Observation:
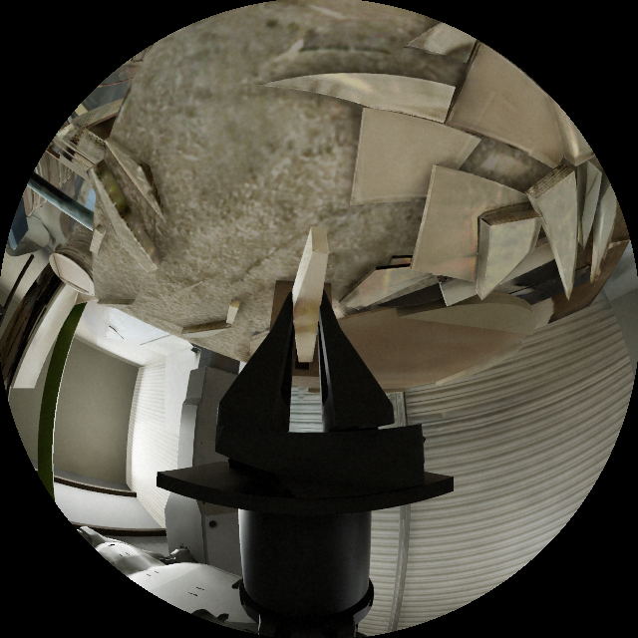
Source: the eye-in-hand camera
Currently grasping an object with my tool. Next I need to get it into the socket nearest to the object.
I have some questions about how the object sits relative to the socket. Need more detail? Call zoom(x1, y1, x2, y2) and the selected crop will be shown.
zoom(250, 290, 350, 390)
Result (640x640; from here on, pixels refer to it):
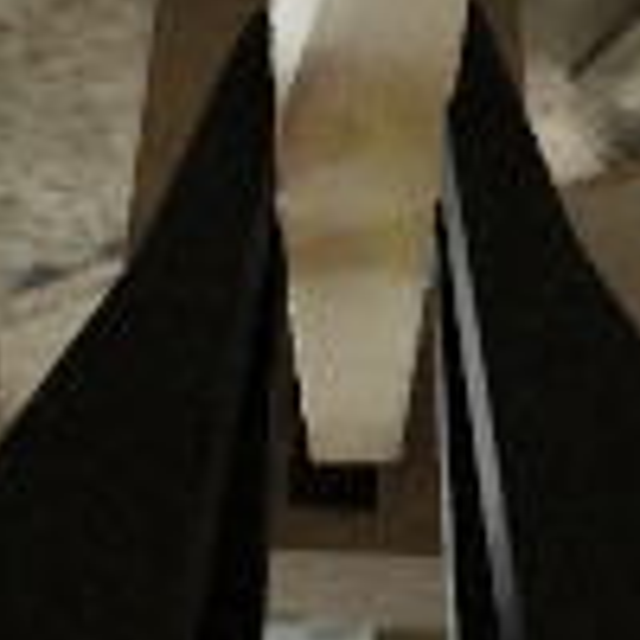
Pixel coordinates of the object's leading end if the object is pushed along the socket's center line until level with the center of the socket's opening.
[353, 410]
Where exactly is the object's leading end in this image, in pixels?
[353, 406]
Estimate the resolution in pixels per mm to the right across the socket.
7.9
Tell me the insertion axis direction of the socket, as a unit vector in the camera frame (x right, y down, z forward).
[-0.08, 0.48, 0.87]
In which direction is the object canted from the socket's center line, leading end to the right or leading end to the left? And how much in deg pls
Right, 0.9°
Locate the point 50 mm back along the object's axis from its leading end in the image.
[361, 212]
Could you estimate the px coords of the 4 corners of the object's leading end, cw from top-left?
[309, 350], [395, 349], [399, 464], [311, 465]
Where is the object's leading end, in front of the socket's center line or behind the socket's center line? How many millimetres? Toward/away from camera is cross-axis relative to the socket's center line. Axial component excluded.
Behind, 5 mm
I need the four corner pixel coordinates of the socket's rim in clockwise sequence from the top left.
[288, 382], [387, 386], [384, 510], [282, 506]
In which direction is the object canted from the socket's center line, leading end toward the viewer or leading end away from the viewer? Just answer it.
Toward
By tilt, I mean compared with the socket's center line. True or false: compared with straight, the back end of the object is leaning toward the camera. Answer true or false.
false
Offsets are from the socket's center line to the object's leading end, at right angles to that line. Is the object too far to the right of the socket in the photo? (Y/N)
Y
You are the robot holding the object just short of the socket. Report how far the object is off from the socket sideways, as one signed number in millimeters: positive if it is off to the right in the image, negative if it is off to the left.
+2 mm
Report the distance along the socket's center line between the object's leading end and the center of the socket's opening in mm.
Unclear at this size: roughly 0 to 5 mm. A closer look would help.
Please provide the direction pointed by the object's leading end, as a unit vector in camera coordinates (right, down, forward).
[-0.07, 0.51, 0.86]
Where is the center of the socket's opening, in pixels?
[335, 446]
